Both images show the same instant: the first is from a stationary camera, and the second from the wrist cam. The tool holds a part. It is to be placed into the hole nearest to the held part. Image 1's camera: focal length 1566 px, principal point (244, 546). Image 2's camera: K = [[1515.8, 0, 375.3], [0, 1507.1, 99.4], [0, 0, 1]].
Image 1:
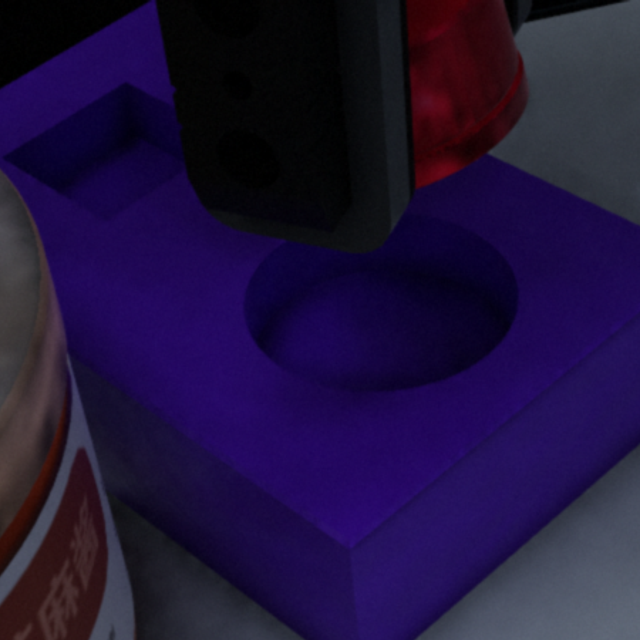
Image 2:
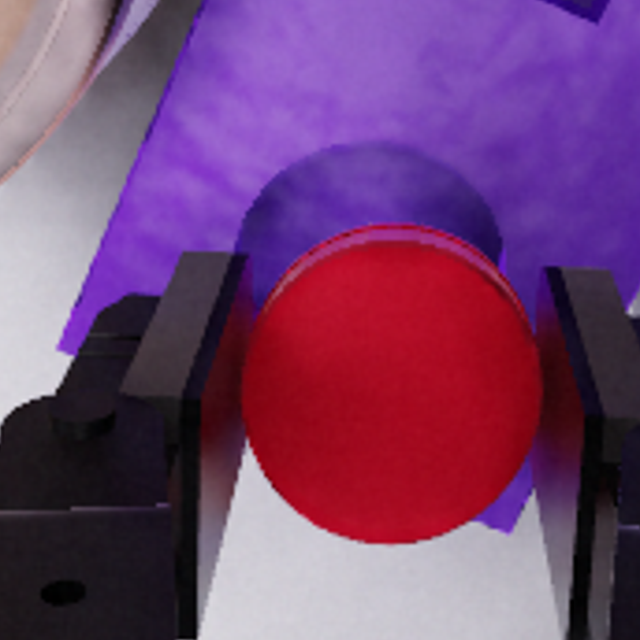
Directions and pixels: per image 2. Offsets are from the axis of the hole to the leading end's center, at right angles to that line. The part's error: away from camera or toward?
Away from the camera.
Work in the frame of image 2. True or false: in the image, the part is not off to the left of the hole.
True
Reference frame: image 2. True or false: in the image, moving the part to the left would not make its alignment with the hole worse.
True
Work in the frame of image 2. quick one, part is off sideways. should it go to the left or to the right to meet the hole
to the left
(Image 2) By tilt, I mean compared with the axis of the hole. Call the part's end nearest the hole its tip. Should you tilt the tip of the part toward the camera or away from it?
toward
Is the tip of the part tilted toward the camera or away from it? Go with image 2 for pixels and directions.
away
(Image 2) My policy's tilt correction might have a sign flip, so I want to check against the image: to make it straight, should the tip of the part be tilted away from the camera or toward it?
The tip should be tilted toward the camera.
